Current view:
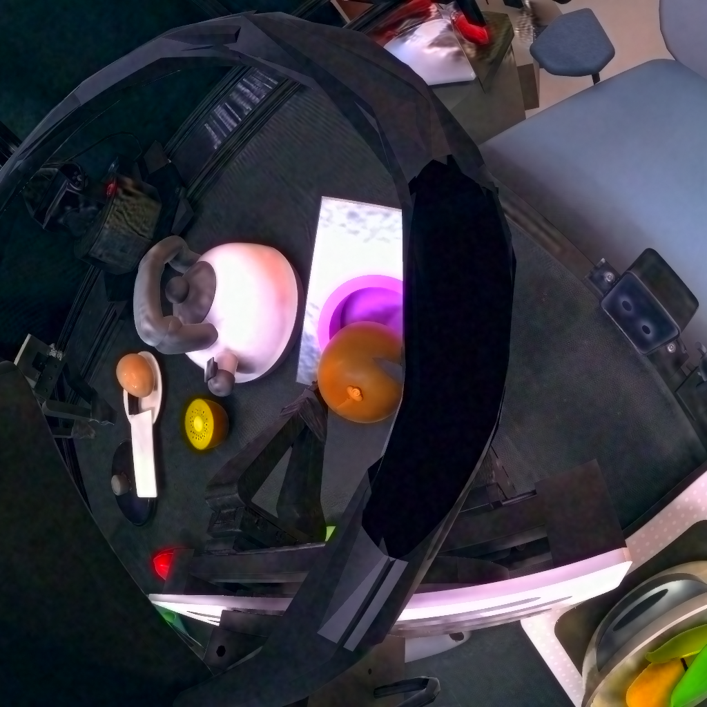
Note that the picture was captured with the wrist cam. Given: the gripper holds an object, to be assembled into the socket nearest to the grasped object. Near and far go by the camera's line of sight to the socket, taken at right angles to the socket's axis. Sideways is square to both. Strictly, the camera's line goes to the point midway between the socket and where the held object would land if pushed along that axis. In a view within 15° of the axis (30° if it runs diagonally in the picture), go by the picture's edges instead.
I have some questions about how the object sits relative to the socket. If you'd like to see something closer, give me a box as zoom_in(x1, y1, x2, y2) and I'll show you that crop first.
zoom_in(260, 230, 490, 460)
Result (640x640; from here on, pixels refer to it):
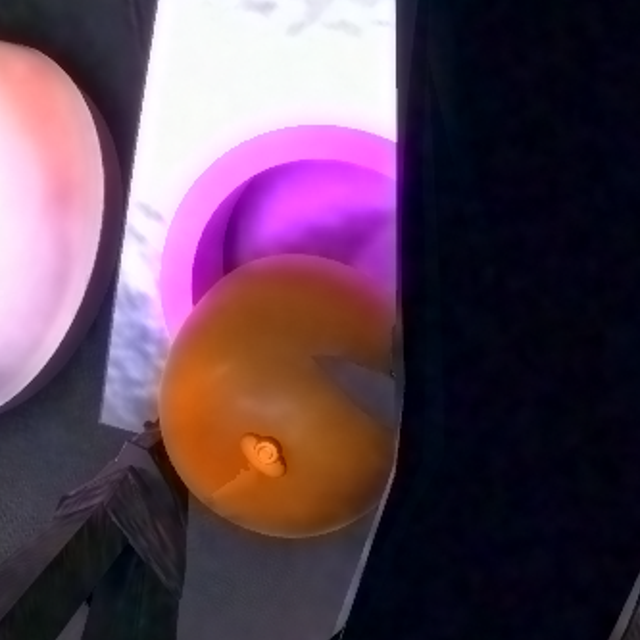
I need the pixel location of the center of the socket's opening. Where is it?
x=328, y=298
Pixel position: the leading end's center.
x=308, y=375
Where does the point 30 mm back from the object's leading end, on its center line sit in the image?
x=268, y=449
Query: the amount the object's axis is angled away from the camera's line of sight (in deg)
25°
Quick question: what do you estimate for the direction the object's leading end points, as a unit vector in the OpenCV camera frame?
[0.25, -0.34, 0.91]
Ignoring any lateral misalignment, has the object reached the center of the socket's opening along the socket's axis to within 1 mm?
yes
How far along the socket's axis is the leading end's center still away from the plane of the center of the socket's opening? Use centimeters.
0.0 cm
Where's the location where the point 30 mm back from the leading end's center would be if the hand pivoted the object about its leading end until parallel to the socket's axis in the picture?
x=267, y=448
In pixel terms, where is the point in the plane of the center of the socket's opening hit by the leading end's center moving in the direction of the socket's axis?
x=309, y=374
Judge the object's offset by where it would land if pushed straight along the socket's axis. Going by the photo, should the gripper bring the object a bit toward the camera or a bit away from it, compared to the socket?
A bit toward the camera, 14 mm.
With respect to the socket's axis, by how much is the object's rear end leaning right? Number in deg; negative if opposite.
0
